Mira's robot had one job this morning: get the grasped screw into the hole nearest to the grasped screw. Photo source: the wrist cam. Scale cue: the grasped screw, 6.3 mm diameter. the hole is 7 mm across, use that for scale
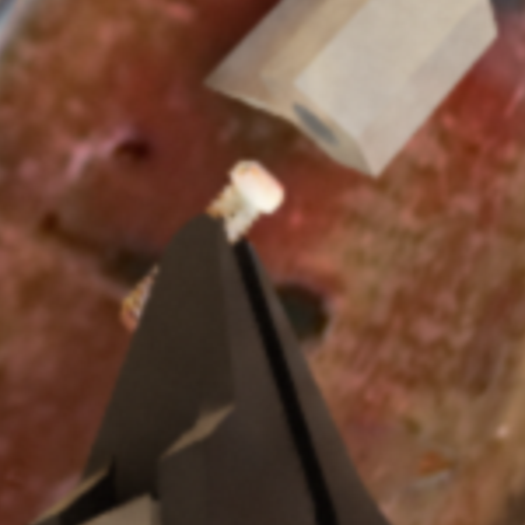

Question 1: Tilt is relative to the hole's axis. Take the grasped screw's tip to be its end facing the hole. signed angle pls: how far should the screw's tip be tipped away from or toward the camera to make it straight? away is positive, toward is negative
+16.4°

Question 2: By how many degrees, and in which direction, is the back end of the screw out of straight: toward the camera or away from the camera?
16.4°, away from the camera

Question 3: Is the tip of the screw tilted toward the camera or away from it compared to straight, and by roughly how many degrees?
Toward the camera, 16.4°
